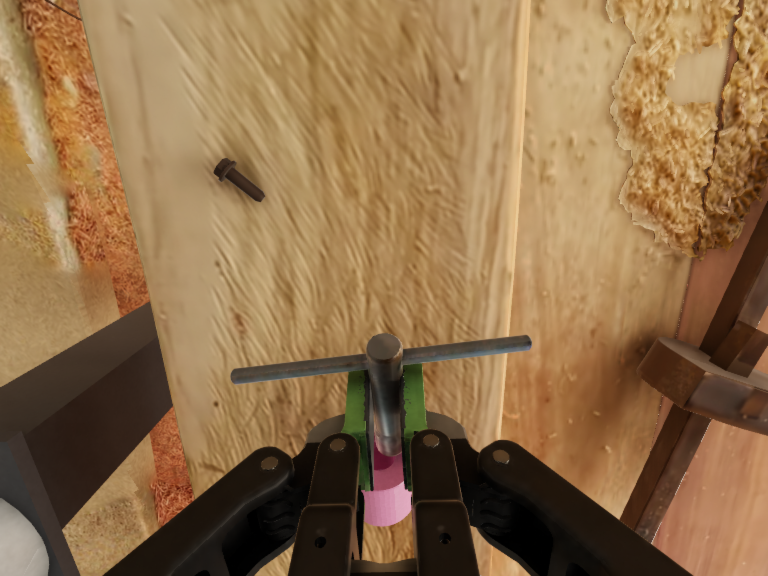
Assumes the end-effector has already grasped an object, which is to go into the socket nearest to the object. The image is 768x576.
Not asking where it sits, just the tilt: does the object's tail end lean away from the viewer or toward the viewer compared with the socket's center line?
Toward
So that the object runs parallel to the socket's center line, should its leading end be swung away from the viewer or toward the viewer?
Toward
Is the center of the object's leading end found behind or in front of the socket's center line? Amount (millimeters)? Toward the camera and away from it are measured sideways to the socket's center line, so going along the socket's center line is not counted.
Behind, 4.4 mm
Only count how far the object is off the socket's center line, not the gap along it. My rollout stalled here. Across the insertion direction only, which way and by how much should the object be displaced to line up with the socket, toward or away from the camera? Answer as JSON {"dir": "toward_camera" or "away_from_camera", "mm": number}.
{"dir": "toward_camera", "mm": 4.4}
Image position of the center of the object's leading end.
(391, 442)
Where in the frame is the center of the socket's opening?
(379, 455)
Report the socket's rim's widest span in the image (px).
33 px
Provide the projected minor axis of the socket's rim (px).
29 px
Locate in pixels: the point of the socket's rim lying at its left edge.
(362, 456)
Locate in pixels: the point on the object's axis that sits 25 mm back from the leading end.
(389, 417)
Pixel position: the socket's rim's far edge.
(378, 441)
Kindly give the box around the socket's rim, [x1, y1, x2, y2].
[362, 441, 395, 470]
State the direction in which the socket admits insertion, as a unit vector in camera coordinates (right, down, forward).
[0.05, 0.84, 0.55]
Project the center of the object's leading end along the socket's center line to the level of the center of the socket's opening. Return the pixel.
(391, 446)
